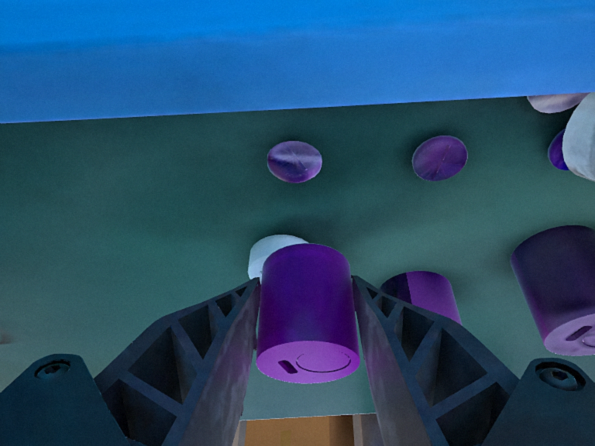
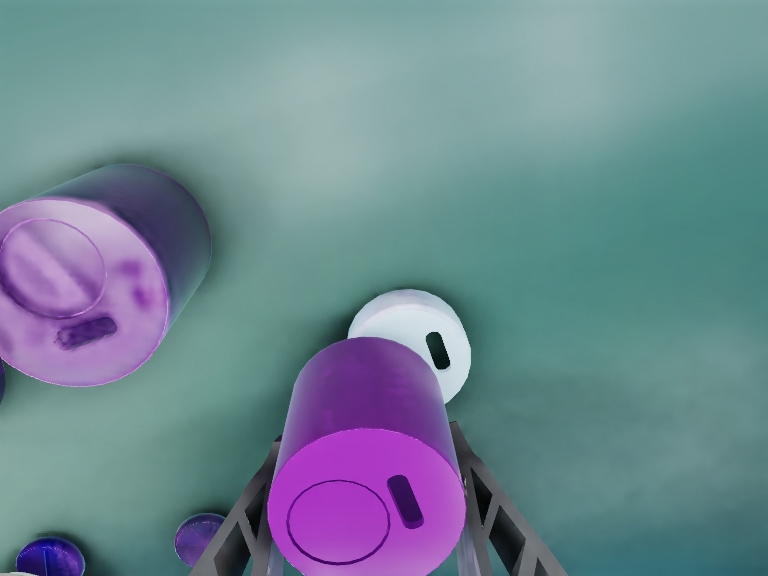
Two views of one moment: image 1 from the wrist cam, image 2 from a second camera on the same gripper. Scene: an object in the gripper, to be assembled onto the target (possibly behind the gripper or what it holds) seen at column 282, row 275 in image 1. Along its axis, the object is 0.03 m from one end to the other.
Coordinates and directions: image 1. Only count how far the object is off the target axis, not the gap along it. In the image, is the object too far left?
No
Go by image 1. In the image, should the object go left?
Yes
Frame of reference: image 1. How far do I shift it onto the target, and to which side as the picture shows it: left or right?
7.6 mm to the left
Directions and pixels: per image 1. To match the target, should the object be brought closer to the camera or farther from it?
Farther
